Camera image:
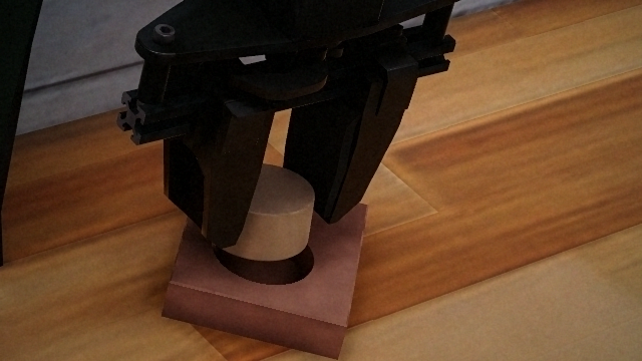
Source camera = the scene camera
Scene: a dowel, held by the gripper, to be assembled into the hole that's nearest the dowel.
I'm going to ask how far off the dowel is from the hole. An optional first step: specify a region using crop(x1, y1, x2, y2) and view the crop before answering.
crop(140, 140, 360, 360)
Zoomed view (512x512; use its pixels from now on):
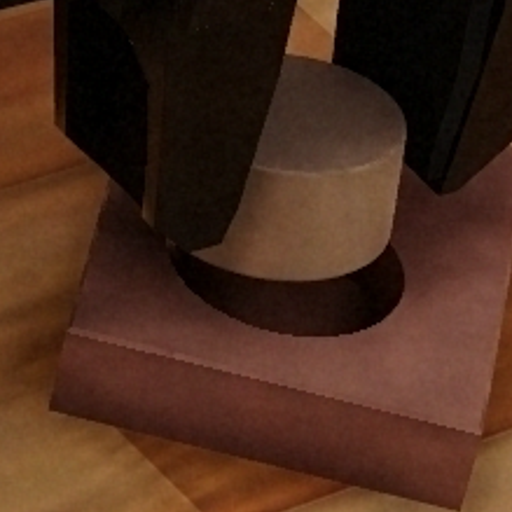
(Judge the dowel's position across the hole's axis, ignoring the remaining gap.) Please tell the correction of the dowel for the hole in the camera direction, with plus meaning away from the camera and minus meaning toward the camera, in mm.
-1 mm
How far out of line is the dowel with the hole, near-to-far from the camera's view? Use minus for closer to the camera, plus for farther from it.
+1 mm
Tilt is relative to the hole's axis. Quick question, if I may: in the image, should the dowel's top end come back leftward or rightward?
It should come back 5° rightward.
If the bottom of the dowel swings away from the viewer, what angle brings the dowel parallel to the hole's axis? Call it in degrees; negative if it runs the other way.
+5
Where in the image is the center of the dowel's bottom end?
[272, 220]
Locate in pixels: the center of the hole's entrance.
[286, 260]
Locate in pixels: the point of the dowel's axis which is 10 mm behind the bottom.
[283, 145]
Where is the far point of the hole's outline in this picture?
[303, 192]
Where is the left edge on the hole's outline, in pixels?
[168, 230]
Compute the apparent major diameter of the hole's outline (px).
243 px
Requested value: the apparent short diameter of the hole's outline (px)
143 px
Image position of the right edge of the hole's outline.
[403, 290]
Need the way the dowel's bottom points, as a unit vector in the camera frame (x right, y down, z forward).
[-0.14, 0.86, 0.49]
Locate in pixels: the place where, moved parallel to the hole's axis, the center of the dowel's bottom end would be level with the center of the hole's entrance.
[265, 247]
